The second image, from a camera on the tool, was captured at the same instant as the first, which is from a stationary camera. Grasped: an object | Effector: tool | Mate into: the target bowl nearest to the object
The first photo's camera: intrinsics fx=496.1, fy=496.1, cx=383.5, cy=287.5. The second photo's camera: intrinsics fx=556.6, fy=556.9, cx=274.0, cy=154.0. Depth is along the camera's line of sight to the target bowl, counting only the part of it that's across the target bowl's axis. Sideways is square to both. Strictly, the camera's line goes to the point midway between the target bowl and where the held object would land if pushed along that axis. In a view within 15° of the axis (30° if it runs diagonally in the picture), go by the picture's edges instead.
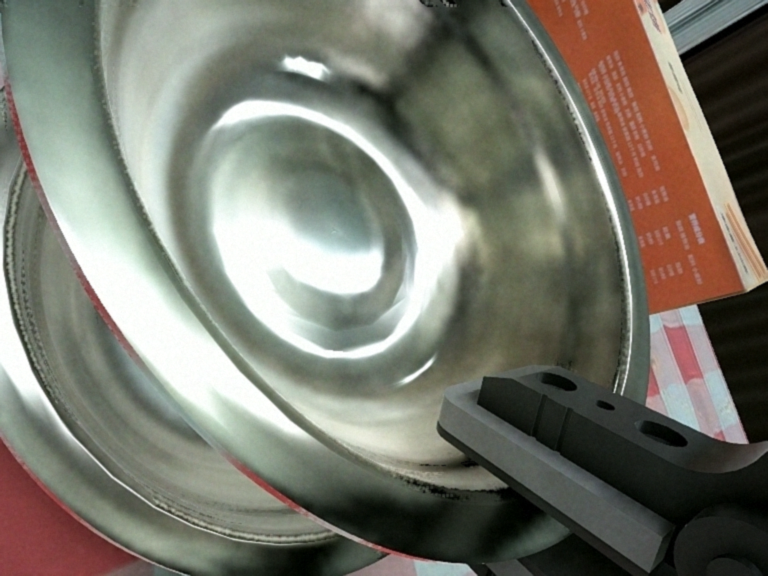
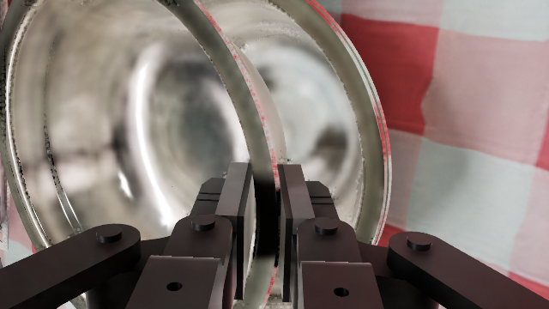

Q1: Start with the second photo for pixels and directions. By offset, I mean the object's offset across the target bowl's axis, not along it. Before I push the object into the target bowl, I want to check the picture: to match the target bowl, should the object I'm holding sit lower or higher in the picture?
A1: lower
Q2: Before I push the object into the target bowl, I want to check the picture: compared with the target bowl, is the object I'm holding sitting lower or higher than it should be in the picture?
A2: higher
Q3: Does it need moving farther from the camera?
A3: No.
